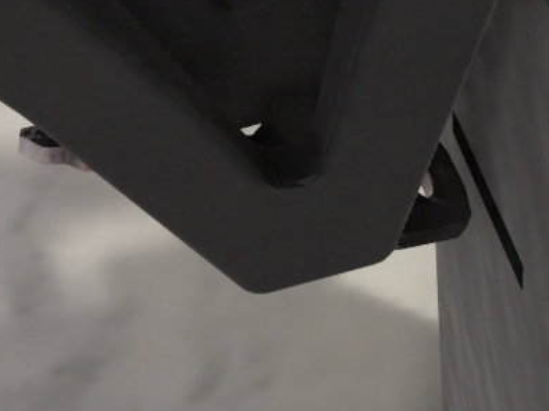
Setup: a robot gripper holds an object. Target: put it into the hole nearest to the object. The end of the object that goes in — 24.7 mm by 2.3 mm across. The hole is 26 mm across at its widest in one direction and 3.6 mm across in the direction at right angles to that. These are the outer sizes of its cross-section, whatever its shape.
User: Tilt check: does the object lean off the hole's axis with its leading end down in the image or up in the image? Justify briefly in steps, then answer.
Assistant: Leading end at (455, 178)
30 mm back along its center line: (176, 153)
If it were straight, that would be at (176, 232)
The difference has a component of 74.6 px up in the image
At about 9.6 px/mm, that's 74.6 / 9.6 = 7.8 mm
Its tail end leans asin(7.8 / 30) = 15° that way, so its leading end points down in the image
Final answer: Down
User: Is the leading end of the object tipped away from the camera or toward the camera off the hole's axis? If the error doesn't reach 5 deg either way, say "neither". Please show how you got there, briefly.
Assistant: If it were straight, the object would be seen about 80° from end-on
It's seen about 66° from end-on
Its tail end leans 80 - 66 = 14° toward the camera, so its leading end points away from the camera
Final answer: Away
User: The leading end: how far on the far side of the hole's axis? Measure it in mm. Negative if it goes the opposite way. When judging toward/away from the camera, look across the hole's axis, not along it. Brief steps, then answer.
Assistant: Leading end at (455, 178), hole at (484, 192)
Gap along the axis ≈ 2.4 mm
Pushed straight in, it lands at (477, 173)
Its miss has a component of 3.5 px away from the camera
Scale that way ≈ 1.99 px/mm
Offset = 3.5 / 1.99 = 1.8 mm
Final answer: 1.8
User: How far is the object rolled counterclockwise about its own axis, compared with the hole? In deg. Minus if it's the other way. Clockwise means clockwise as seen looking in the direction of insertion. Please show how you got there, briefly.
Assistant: Across its leading end, its midline runs from (451, 186) to (458, 169)
Matched to the hole, that would run from (451, 186) to (458, 169)
So it's rolled about 0°
Final answer: 0
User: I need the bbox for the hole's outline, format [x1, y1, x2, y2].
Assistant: [452, 106, 523, 292]
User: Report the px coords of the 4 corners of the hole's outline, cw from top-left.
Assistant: (452, 106), (523, 265), (522, 292), (452, 132)
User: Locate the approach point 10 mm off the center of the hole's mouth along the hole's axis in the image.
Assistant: (389, 211)
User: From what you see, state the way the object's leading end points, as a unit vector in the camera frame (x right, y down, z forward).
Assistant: [0.98, 0.07, 0.18]
